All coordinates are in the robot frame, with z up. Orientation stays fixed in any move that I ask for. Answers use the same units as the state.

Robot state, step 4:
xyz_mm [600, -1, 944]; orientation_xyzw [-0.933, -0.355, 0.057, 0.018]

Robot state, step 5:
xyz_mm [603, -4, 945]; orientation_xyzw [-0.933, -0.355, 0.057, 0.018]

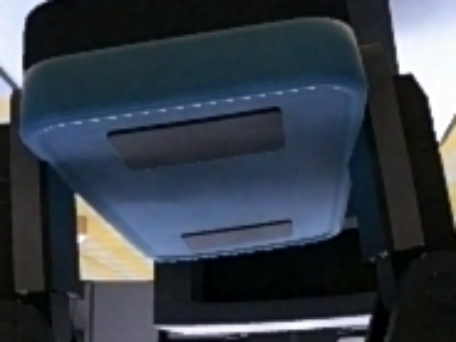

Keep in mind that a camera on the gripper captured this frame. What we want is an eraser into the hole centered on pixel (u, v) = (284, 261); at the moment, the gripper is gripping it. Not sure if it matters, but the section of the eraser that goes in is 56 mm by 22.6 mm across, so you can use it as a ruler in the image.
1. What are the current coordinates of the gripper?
[603, -4, 945]
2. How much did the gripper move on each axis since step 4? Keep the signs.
[3, -3, 1]
